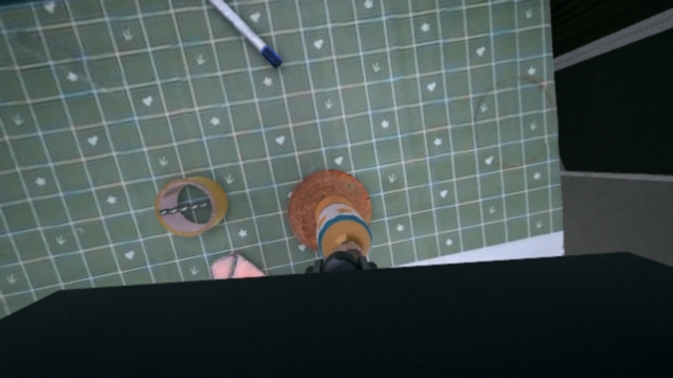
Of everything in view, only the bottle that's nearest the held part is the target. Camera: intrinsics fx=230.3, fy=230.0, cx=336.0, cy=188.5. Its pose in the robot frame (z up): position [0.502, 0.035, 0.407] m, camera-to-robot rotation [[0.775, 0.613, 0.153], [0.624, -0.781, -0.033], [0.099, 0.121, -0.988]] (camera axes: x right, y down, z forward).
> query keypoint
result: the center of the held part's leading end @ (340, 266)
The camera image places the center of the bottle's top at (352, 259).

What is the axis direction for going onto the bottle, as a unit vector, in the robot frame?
[0.00, 0.00, -1.00]
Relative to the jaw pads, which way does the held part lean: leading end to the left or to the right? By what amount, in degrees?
Can't tell exactly from this view: probably between 12° left and 17° right. I'd look again from closer, or from another side.
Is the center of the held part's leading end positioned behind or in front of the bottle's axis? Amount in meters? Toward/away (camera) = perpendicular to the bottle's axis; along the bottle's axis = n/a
in front, 0.0050 m
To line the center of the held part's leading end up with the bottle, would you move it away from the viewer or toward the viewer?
away
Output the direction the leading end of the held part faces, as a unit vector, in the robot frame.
[0.04, 0.06, -1.00]
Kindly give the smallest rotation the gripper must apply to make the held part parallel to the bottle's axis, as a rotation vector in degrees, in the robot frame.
[-4, 2, 0]
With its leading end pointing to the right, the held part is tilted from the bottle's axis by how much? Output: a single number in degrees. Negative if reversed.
+4
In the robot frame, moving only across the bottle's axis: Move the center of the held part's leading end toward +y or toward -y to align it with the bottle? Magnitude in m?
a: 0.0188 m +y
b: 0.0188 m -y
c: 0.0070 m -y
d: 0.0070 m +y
d
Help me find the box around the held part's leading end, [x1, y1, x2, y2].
[323, 250, 357, 282]
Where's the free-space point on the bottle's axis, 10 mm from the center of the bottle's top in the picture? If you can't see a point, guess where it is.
(354, 263)
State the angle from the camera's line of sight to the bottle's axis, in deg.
26°
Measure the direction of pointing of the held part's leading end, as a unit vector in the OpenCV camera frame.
[-0.03, -0.14, 0.99]
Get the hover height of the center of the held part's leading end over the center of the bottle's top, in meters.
0.0159 m
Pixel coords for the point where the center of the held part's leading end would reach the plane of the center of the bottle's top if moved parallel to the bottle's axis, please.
(338, 258)
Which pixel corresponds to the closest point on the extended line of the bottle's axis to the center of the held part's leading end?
(355, 267)
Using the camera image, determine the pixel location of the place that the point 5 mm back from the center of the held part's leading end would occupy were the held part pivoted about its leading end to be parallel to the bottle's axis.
(341, 268)
